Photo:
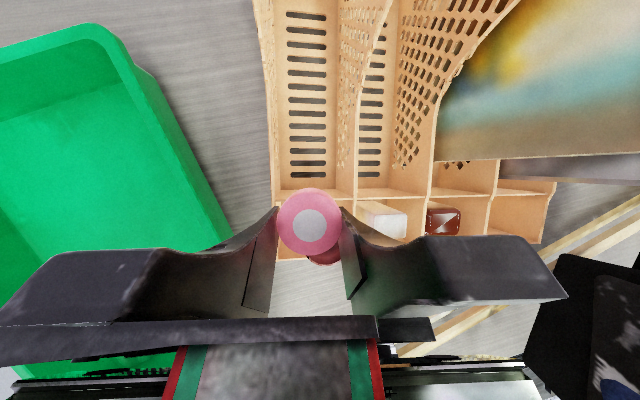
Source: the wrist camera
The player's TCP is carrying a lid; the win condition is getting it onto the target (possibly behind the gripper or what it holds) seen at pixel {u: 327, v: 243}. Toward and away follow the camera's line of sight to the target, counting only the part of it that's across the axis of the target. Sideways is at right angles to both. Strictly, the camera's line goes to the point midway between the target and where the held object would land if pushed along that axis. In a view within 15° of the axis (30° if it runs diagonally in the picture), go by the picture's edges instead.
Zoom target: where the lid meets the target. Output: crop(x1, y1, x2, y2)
crop(230, 110, 420, 300)
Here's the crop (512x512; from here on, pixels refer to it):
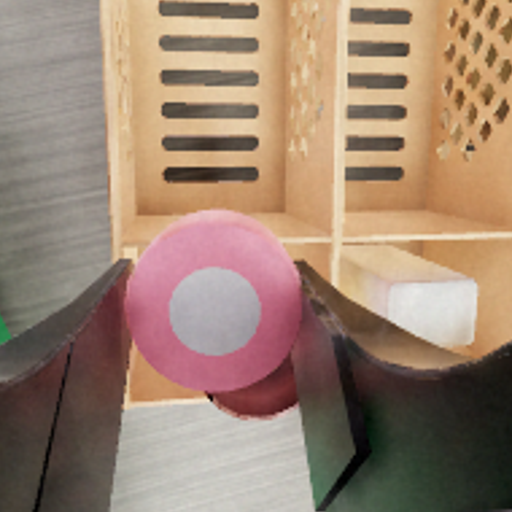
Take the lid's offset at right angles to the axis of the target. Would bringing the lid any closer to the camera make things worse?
Yes
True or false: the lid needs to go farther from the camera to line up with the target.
True
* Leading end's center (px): [217, 286]
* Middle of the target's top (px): [261, 360]
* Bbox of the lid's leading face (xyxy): [139, 209, 293, 358]
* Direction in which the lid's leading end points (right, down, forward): [-0.03, -0.16, 0.99]
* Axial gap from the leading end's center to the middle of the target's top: 6.8 mm
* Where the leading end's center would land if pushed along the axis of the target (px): [215, 280]
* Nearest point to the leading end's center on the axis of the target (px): [265, 368]
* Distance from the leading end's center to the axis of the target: 29.9 mm
